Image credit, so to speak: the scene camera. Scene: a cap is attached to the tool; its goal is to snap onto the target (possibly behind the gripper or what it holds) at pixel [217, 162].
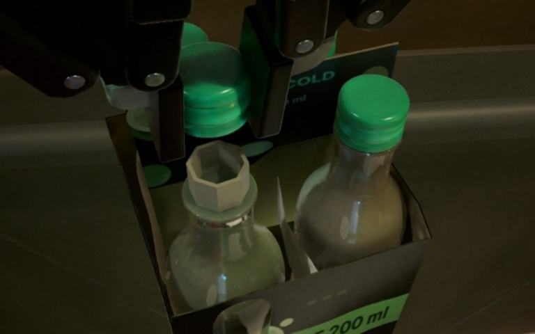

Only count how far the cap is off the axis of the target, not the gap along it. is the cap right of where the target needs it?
no
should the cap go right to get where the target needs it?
yes
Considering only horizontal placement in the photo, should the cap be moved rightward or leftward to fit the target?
It should be moved rightward.
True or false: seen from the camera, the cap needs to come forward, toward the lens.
True
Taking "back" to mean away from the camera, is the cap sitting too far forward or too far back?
too far back
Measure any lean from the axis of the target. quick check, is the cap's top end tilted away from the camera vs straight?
yes
